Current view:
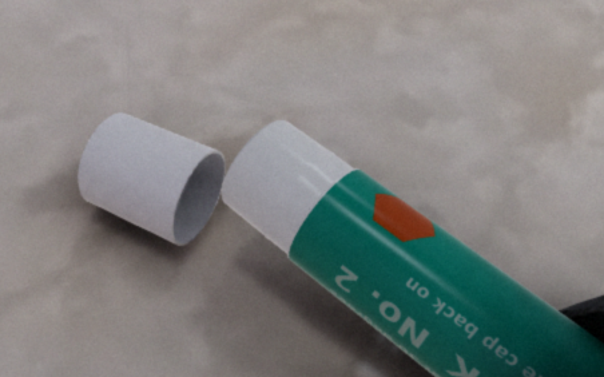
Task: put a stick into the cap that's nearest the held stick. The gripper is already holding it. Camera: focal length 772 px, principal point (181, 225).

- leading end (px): (255, 162)
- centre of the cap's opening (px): (199, 198)
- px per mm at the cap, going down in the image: 5.3
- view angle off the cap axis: 69°
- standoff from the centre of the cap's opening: 9.6 mm
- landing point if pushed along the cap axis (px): (208, 143)
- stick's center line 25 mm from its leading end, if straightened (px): (389, 217)

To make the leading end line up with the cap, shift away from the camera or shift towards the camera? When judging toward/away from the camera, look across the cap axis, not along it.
away

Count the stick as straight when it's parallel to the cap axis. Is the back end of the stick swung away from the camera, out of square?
No

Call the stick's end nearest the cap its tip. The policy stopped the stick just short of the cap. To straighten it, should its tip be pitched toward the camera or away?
Its tip should be pitched toward the camera.

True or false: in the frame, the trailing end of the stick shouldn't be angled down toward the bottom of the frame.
True

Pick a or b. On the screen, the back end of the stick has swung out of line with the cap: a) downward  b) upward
a
